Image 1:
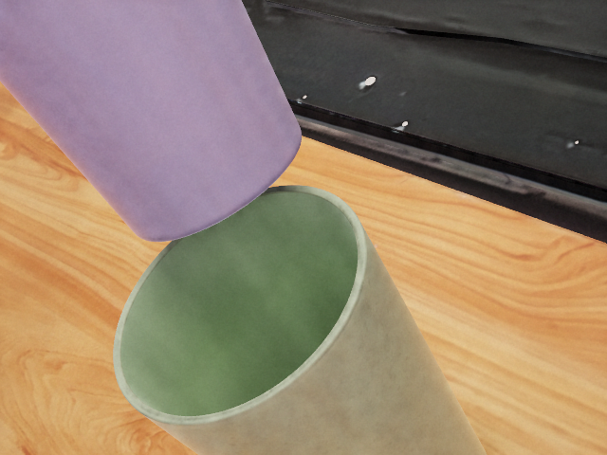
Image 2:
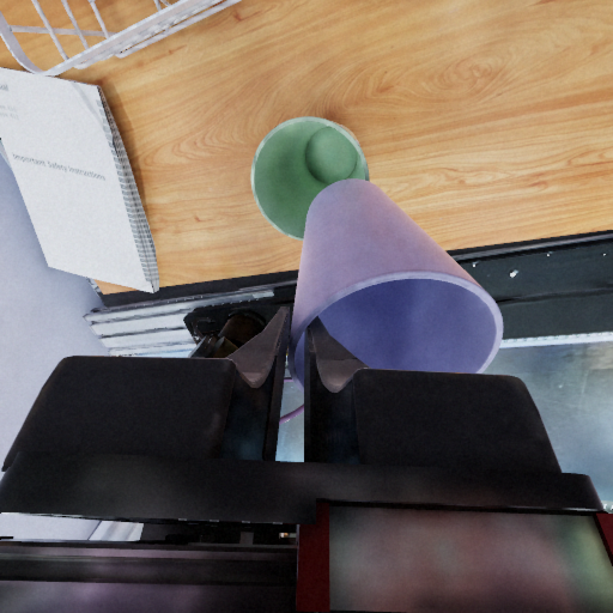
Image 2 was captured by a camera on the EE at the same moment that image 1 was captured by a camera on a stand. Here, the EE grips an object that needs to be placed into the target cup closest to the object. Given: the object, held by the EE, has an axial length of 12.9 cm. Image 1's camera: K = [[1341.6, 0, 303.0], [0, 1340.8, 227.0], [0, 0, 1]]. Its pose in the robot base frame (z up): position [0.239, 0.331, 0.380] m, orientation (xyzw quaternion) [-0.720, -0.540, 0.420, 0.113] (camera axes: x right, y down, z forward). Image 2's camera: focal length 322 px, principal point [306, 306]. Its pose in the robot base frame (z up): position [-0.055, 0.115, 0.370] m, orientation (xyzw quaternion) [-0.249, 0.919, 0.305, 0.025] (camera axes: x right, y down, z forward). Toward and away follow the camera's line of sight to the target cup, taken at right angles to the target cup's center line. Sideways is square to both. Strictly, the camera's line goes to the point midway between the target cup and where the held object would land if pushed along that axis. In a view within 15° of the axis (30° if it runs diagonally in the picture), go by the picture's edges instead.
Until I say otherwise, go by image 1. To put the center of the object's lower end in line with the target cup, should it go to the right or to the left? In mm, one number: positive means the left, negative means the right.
19
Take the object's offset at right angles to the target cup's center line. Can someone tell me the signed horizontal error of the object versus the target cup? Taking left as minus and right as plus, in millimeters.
+19 mm
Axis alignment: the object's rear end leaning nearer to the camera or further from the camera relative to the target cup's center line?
further
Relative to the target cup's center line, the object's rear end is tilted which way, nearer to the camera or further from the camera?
further
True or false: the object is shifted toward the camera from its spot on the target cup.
False
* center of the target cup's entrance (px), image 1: [234, 297]
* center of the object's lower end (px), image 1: [219, 183]
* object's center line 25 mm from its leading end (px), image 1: [177, 118]
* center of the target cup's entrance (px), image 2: [308, 185]
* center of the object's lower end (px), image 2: [348, 220]
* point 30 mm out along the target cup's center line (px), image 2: [299, 196]
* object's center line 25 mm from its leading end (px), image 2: [353, 237]
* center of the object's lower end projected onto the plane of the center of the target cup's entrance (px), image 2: [349, 215]
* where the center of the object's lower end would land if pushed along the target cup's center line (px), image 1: [240, 208]
